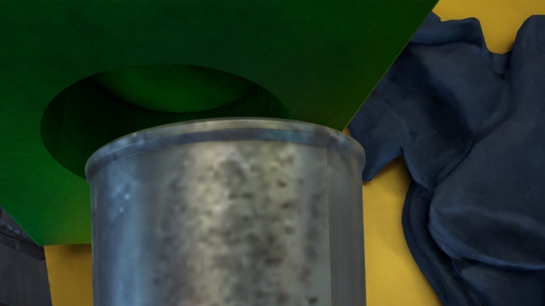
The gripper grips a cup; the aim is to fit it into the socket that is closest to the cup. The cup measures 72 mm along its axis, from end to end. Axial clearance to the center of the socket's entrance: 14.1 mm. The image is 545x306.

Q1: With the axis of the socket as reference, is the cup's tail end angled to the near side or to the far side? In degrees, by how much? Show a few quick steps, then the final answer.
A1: Leading end at (230, 172)
20 mm back along its center line: (234, 255)
If it were straight, that would be at (236, 252)
The difference has a component of 4.0 px to the far side
At about 1.18 px/mm, that's 4.0 / 1.18 = 3.4 mm
Its tail end leans asin(3.4 / 20) = 10° that way, so its leading end points to the near side
Final answer: far side, 10°

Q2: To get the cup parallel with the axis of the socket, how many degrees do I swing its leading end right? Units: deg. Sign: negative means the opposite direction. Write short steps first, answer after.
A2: Leading end at (230, 172)
20 mm back along its center line: (234, 255)
If it were straight, that would be at (236, 252)
The difference has a component of 1.2 px left
At about 4.43 px/mm, that's 1.2 / 4.43 = 0.3 mm
Its tail end leans asin(0.3 / 20) = 1° that way, so its leading end points right
Final answer: -1

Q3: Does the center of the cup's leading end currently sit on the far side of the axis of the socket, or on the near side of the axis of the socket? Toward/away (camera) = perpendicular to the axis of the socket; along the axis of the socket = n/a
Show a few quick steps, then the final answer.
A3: Leading end at (230, 172), socket at (177, 147)
Gap along the axis ≈ 14.1 mm
Pushed straight in, it lands at (227, 124)
Its miss has a component of 22.1 px to the near side
Scale that way ≈ 1.92 px/mm
Offset = 22.1 / 1.92 = 11.5 mm
Final answer: near side

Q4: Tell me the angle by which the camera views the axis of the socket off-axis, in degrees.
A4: 60°

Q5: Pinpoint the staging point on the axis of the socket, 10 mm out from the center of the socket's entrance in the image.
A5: (177, 179)

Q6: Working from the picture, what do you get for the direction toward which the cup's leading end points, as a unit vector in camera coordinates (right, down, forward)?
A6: [-0.08, -0.95, 0.31]
